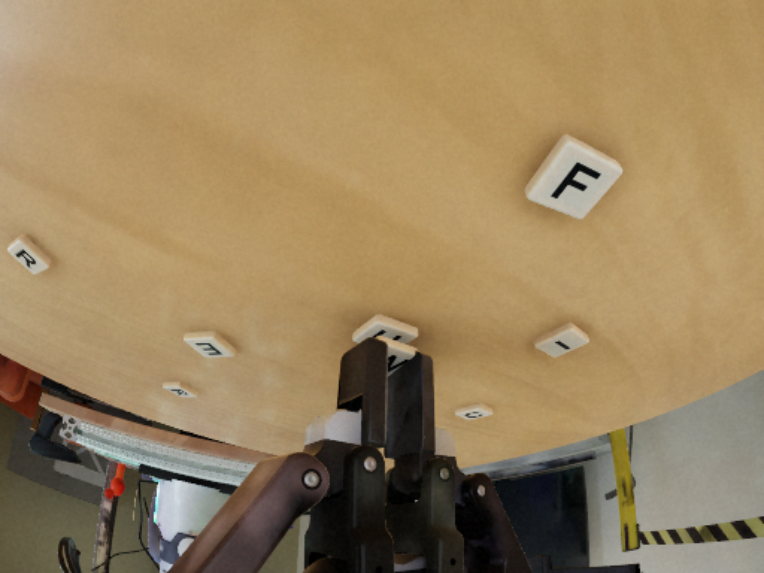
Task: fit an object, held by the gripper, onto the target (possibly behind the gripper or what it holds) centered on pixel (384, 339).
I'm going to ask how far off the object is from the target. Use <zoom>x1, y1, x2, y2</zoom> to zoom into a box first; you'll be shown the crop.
<zoom>290, 280, 440, 430</zoom>
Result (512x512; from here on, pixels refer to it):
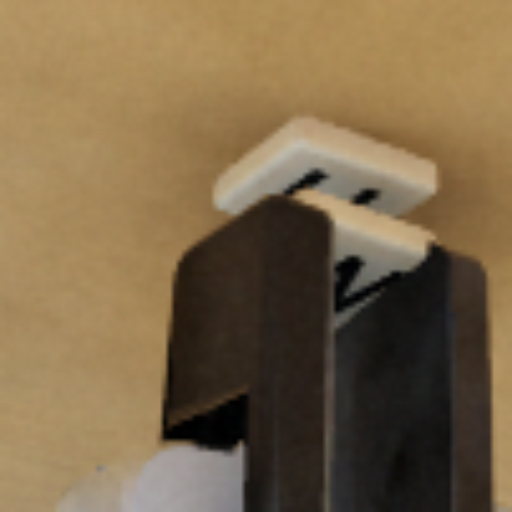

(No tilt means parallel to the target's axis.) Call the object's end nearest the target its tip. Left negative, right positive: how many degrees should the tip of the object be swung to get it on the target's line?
7°

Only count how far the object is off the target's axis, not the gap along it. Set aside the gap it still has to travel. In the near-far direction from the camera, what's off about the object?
It's too far from the camera.

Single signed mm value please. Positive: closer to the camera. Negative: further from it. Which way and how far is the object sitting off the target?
-3.6

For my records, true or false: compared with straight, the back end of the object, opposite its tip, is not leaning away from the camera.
True

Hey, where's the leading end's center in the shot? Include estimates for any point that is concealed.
(322, 251)

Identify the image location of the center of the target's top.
(323, 202)

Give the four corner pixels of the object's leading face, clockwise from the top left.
(207, 270), (302, 180), (440, 230), (340, 311)

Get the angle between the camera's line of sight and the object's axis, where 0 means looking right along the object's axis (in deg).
56 degrees

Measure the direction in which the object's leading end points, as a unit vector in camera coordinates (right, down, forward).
[-0.09, -0.71, 0.70]

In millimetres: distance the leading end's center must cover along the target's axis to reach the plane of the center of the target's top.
4.2 mm

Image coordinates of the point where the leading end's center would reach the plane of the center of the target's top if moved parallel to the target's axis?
(323, 217)
